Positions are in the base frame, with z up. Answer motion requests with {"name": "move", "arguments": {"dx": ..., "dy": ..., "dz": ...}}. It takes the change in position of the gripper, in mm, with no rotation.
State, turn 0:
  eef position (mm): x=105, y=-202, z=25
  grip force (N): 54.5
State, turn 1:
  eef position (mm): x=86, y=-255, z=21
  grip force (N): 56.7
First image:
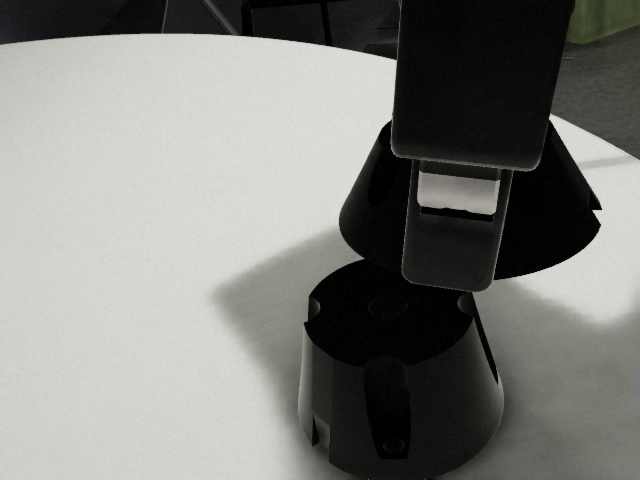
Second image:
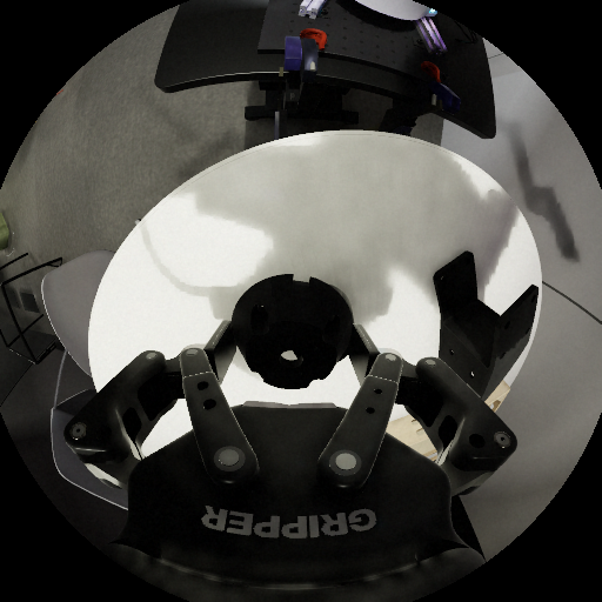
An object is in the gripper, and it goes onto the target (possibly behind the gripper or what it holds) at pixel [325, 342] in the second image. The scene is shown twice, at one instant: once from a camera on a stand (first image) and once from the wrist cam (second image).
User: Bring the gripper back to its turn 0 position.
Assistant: {"name": "move", "arguments": {"dx": 19, "dy": 53, "dz": 4}}
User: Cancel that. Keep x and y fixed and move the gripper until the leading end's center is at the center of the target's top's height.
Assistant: {"name": "move", "arguments": {"dx": 0, "dy": 0, "dz": -15}}
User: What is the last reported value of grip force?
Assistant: 56.7 N
